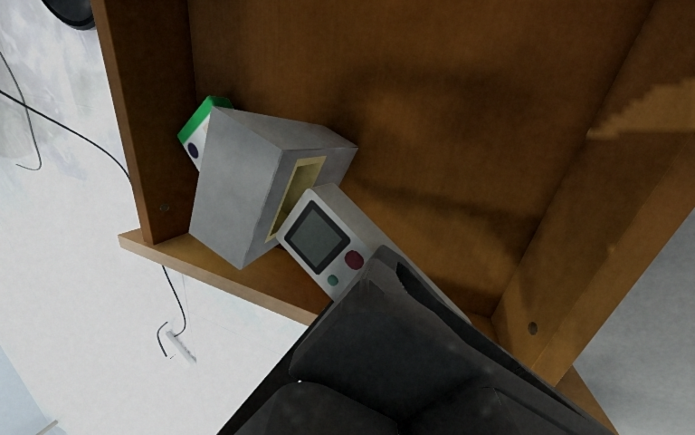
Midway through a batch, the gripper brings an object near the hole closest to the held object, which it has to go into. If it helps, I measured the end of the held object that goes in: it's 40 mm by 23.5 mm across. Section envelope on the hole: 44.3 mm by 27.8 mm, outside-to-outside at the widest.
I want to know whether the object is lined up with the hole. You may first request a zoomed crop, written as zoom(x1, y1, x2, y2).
zoom(250, 110, 410, 270)
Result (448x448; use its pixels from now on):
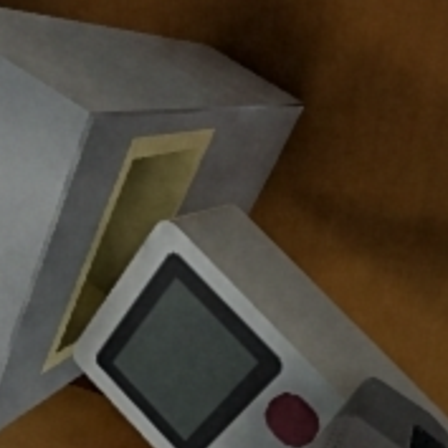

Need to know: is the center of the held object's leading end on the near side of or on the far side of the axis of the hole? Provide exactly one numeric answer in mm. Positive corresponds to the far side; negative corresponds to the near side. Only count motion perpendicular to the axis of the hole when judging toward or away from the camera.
1.8

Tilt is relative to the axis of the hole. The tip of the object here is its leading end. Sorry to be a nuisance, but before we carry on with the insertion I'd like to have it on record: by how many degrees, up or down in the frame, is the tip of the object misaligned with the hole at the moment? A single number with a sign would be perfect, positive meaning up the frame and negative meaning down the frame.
+12°

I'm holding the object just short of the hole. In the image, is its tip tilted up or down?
Up

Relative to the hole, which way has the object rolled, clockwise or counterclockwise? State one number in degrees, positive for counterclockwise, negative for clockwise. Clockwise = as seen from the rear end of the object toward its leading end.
2

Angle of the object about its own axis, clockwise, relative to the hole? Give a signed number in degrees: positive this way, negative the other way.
-2

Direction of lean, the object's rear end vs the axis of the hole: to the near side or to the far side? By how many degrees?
0°

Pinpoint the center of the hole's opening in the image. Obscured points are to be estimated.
[130, 247]

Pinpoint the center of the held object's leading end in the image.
[149, 275]

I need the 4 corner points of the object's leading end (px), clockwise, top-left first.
[162, 215], [228, 199], [139, 320], [69, 353]

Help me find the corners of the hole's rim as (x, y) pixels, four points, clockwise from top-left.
[133, 159], [202, 146], [129, 310], [55, 354]

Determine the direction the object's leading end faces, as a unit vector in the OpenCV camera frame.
[-0.70, -0.71, 0.12]

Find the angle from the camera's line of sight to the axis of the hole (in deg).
70°

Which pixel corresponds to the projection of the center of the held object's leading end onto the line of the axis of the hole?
[154, 263]

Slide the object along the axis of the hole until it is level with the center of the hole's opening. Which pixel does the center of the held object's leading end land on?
[125, 260]
